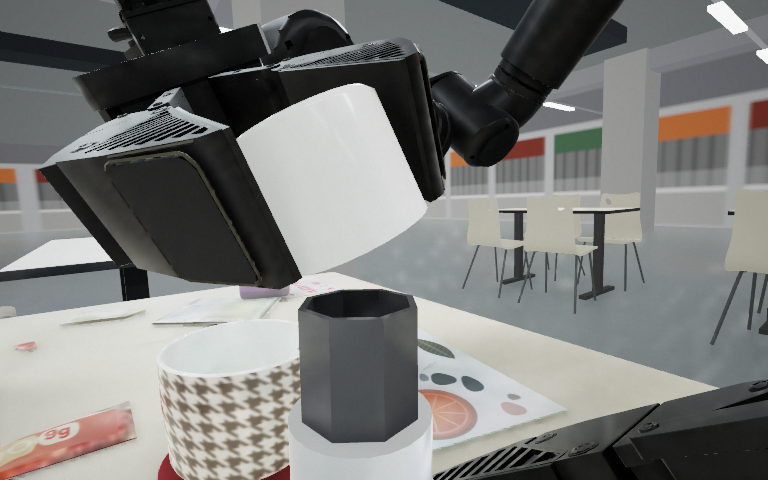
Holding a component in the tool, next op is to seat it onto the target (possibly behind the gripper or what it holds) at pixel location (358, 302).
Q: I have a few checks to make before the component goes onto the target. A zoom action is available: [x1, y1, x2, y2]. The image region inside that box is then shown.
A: [220, 110, 500, 390]
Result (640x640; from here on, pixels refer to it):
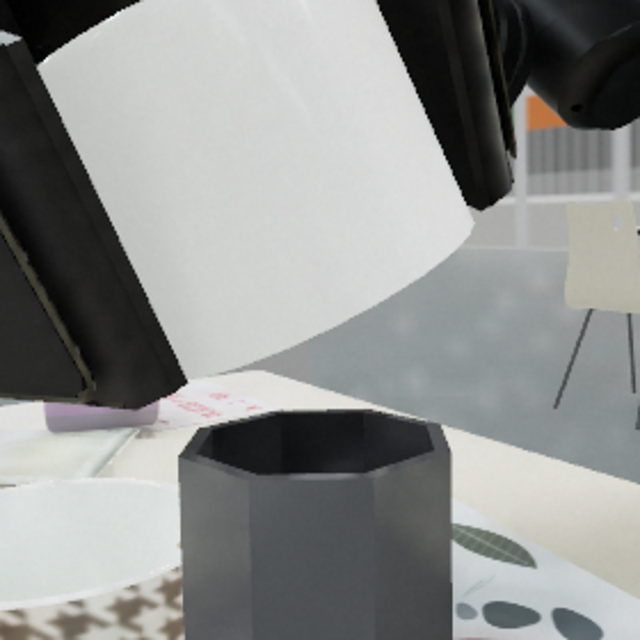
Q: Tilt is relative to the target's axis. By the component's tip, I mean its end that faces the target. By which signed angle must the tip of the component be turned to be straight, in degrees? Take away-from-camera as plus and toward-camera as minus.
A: -6°
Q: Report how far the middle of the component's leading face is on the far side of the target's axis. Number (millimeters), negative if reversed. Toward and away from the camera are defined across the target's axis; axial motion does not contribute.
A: 0.1
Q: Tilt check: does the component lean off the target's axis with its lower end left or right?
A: right
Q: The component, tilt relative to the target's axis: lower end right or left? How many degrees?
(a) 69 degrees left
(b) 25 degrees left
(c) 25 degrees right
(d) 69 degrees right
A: c
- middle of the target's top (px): (317, 439)
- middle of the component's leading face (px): (317, 291)
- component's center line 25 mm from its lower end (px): (184, 26)
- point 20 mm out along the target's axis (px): (313, 217)
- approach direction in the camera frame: [0.01, 0.99, 0.10]
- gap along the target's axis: 13.4 mm
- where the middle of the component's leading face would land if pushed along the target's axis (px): (320, 438)
